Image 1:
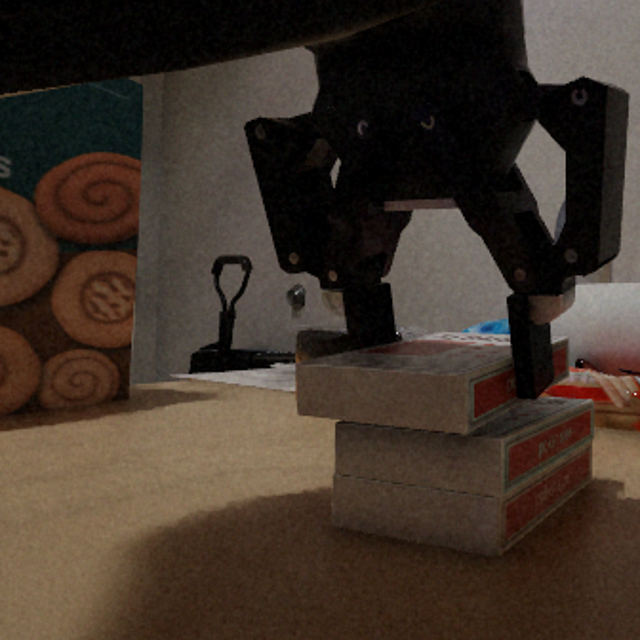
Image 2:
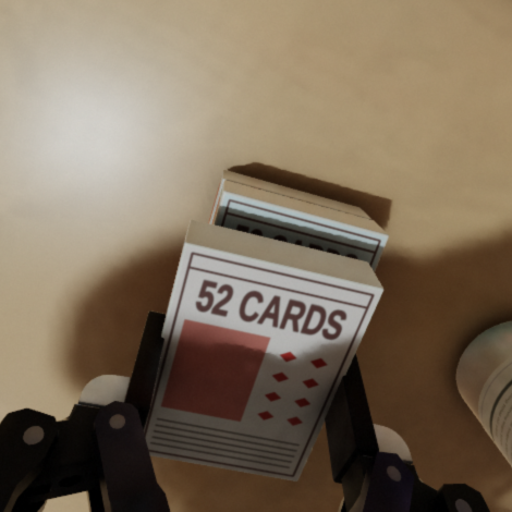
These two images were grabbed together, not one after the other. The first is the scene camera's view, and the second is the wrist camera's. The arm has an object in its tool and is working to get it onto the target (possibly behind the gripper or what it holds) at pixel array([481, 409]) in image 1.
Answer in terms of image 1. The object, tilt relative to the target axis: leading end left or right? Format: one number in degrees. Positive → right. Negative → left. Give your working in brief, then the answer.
Leading end at [451, 394]
10 mm back along its center line: [450, 368]
If it were straight, that would be at [451, 368]
The difference has a component of 0.8 px left
At about 2.62 px/mm, that's 0.8 / 2.62 = 0.3 mm
Its rear end leans asin(0.3 / 10) = 2° that way, so its leading end points right
Final answer: 2
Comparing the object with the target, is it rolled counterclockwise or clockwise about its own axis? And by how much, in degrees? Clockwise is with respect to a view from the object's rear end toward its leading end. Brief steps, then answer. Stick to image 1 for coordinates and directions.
Across its leading end, its midline runs from [382, 388] to [528, 400]
Matched to the target, that would run from [383, 388] to [527, 401]
So it's rolled about 1° counterclockwise
Final answer: 1 degree counterclockwise
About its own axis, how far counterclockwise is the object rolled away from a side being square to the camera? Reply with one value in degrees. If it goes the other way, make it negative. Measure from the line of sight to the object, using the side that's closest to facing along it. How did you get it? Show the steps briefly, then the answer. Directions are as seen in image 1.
Across its leading end, its midline runs from [382, 388] to [528, 400]
Square to the camera, that would run from [363, 398] to [534, 390]
So it's rolled about 32° clockwise
Final answer: -32
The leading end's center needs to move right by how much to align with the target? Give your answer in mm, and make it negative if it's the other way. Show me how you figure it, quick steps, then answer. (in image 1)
Leading end at [451, 394], target at [481, 409]
Gap along the axis ≈ 6.5 mm
Pushed straight on, it lands at [451, 410]
Its miss has a component of 30.0 px left
Scale that way ≈ 2.58 px/mm
Offset = 30.0 / 2.58 = 11.6 mm
Final answer: 11.6
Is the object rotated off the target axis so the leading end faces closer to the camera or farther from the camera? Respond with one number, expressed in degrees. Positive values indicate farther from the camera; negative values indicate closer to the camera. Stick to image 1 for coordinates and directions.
5
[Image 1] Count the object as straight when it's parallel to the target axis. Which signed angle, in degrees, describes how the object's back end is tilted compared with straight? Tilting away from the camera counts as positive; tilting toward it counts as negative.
-5°
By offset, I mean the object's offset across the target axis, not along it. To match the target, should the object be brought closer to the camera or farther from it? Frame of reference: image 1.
Farther
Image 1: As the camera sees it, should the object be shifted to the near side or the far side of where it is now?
the far side
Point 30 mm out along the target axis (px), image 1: [482, 333]
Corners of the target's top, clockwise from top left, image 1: [332, 421], [468, 390], [595, 399], [502, 438]
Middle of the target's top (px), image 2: [272, 318]
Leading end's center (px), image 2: [247, 342]
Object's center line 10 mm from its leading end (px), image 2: [247, 361]
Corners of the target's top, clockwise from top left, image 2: [222, 189], [391, 234], [314, 427], [164, 394]
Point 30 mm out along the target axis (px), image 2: [281, 367]
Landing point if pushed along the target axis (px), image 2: [246, 333]
